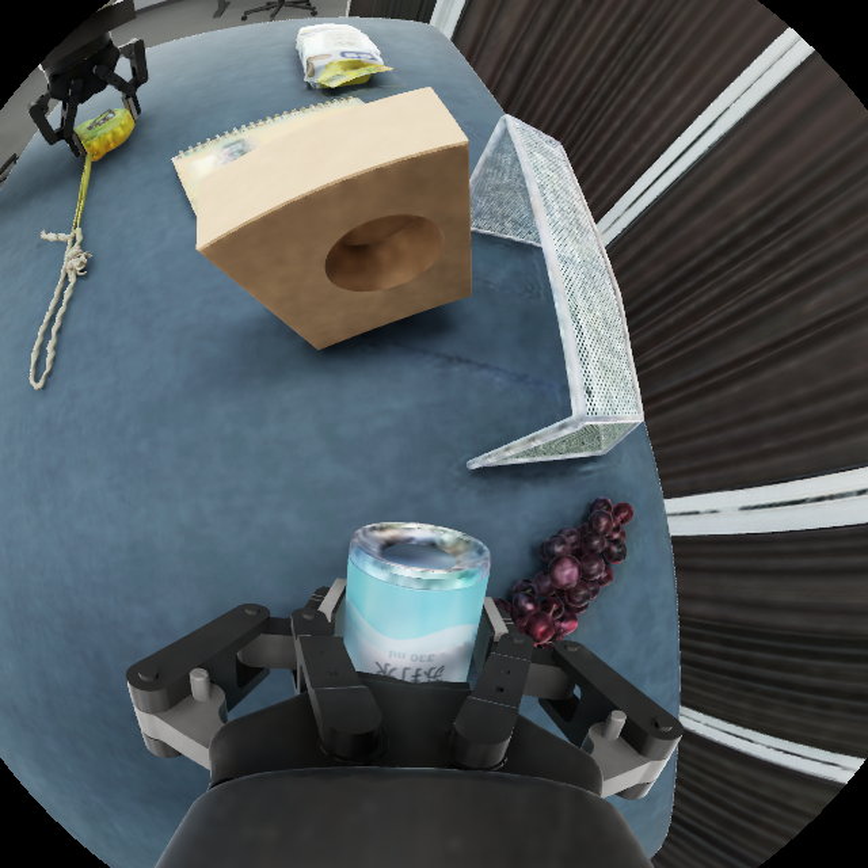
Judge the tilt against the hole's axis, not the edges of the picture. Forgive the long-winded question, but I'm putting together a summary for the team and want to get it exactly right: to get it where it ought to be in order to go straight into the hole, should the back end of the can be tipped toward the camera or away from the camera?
Toward
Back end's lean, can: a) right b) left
b
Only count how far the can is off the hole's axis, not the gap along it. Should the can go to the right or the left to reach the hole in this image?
The right
